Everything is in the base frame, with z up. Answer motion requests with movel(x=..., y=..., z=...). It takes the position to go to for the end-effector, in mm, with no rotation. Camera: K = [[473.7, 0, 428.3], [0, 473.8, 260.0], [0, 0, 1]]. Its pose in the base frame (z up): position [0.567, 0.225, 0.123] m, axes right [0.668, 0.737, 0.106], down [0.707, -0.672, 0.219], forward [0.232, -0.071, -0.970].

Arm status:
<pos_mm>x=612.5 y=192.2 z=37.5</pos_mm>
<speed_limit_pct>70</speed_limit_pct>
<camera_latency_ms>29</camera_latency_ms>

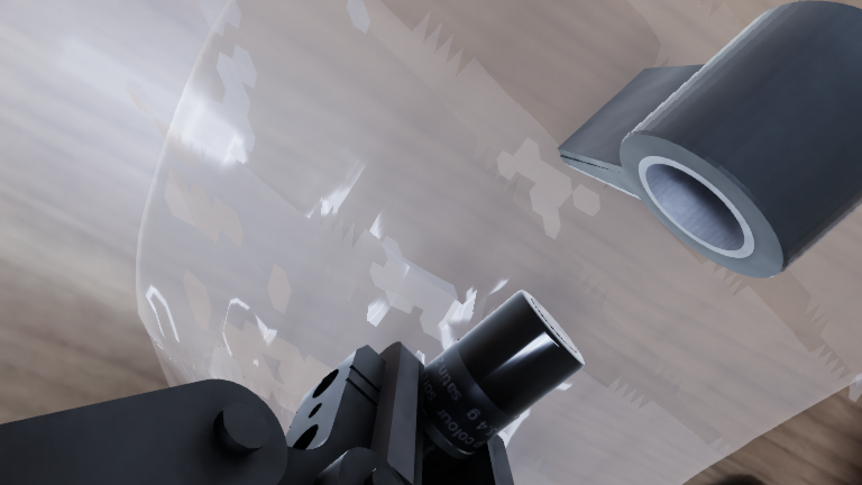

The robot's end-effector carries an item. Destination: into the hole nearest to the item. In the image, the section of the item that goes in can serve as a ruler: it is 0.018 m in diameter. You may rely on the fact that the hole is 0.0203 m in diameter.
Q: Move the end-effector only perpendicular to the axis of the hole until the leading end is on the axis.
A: movel(x=611.0, y=192.2, z=41.0)
